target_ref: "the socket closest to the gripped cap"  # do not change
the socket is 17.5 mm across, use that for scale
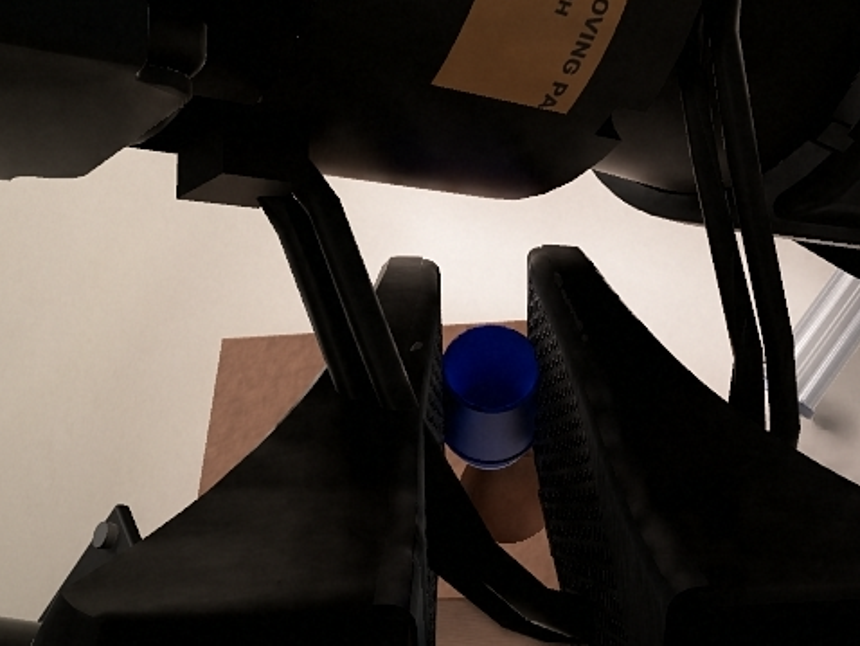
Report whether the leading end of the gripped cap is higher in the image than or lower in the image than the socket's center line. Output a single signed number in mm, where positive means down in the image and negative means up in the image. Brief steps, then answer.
Leading end at [489, 433], socket at [508, 490]
Gap along the axis ≈ 48.8 mm
Pushed straight in, it lands at [545, 523]
Its miss has a component of 35.0 px down in the image
Scale that way ≈ 6.01 px/mm
Offset = 35.0 / 6.01 = 5.8 mm
Answer: 5.8
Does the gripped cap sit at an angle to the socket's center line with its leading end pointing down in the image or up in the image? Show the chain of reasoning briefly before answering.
Leading end at [489, 433]
10 mm back along its center line: [490, 394]
If it were straight, that would be at [473, 407]
The difference has a component of 13.2 px up in the image
At about 8.12 px/mm, that's 13.2 / 8.12 = 1.6 mm
Its tail end leans asin(1.6 / 10) = 9° that way, so its leading end points down in the image
Answer: Down
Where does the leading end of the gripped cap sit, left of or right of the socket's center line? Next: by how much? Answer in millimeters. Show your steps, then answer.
Leading end at [489, 433], socket at [508, 490]
Gap along the axis ≈ 48.8 mm
Pushed straight in, it lands at [545, 523]
Its miss has a component of 36.4 px right
Scale that way ≈ 5.89 px/mm
Offset = 36.4 / 5.89 = 6.2 mm
Answer: Right, 6.2 mm
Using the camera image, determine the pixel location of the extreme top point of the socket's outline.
[508, 440]
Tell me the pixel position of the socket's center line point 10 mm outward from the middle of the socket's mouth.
[497, 474]
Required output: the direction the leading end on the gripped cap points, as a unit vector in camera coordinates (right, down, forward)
[-0.01, 0.63, 0.78]
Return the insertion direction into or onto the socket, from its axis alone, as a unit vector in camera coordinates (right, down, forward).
[0.19, 0.49, 0.85]
